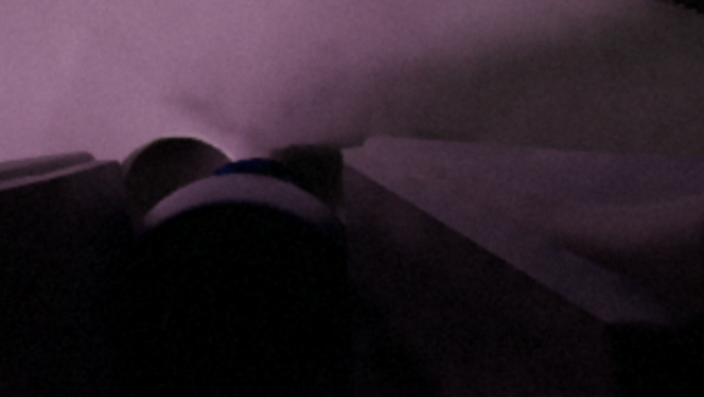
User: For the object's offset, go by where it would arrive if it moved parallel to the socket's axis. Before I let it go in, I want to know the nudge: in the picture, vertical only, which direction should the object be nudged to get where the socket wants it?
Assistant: Up
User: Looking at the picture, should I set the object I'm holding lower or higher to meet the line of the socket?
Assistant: higher
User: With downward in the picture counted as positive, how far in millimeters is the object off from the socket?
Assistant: +0.7 mm
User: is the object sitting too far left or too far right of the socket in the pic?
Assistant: too far right
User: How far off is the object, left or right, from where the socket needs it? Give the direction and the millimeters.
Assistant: 4.7 mm right
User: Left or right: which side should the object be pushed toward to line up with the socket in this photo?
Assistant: left
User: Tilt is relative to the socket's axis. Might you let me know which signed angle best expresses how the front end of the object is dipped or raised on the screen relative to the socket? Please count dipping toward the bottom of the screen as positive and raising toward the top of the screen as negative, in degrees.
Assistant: -7°
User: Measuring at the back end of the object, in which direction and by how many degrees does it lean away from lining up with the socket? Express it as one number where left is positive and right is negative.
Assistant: +2°
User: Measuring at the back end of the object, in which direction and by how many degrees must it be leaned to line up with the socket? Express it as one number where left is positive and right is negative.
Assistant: -2°
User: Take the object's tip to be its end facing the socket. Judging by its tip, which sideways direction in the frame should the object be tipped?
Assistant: Left
